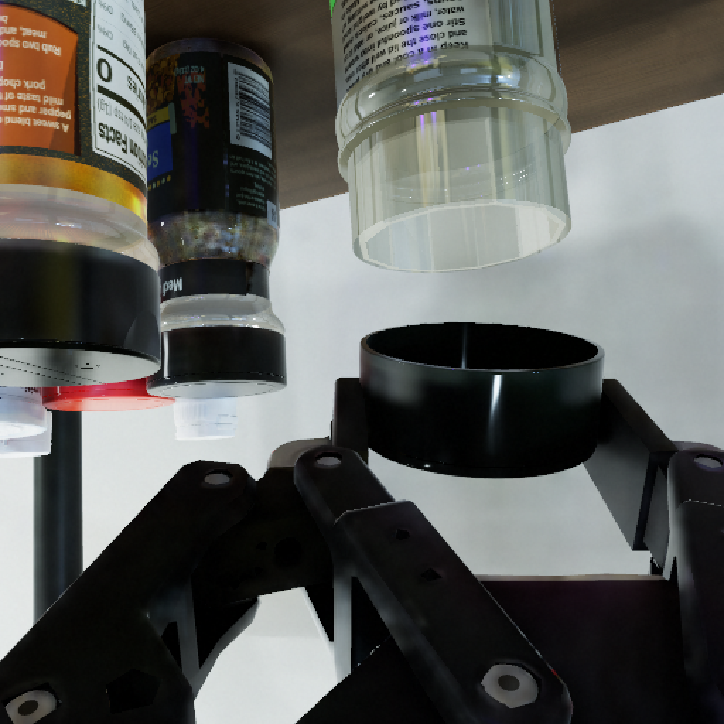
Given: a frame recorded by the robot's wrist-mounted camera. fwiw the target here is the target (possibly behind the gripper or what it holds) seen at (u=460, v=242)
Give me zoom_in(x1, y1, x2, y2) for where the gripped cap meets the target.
zoom_in(260, 10, 700, 450)
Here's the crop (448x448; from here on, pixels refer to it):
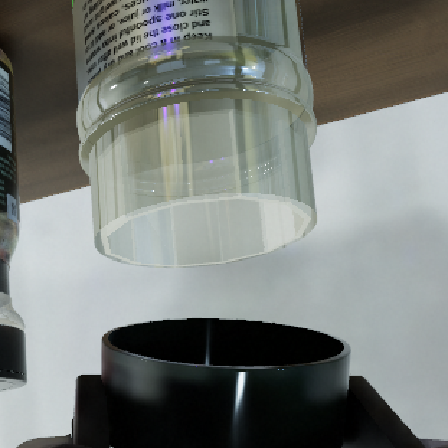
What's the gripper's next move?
Tilt the gripped cap's back end 8° right and 22° towards the camera, pivoting on its leading end. Move the gripped cap 2.3 mm left and 2.0 mm away from the camera. Then push it straight on.
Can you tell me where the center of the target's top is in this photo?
(203, 236)
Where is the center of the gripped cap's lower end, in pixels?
(223, 339)
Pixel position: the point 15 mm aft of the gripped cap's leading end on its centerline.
(220, 403)
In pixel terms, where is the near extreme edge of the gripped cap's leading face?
(219, 367)
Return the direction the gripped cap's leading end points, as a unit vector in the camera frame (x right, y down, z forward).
[0.01, -0.97, -0.23]
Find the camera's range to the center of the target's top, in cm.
17.1 cm
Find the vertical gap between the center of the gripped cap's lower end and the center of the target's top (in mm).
24.7
